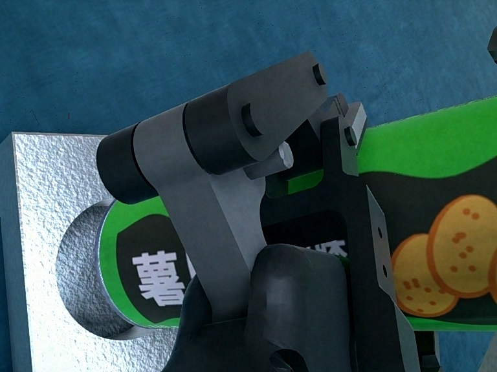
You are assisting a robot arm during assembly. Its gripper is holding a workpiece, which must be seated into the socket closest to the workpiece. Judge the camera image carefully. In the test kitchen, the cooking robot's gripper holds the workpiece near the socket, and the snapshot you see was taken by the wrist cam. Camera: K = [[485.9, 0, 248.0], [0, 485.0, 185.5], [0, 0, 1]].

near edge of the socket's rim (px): (55, 278)

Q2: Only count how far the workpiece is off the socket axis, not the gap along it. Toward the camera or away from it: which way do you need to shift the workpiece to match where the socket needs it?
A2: Toward

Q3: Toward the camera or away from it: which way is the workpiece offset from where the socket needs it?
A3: Away
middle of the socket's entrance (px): (127, 266)
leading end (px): (155, 254)
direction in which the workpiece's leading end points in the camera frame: [-0.79, 0.17, 0.59]
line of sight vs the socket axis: 25°
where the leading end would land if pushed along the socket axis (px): (139, 257)

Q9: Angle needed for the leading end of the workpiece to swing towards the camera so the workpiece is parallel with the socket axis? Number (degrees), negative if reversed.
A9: -13

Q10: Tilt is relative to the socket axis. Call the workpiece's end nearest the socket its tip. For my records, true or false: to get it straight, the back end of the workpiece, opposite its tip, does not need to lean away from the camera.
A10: True
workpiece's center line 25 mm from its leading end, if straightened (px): (183, 249)
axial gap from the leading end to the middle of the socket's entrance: 0.0166 m
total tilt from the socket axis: 13°
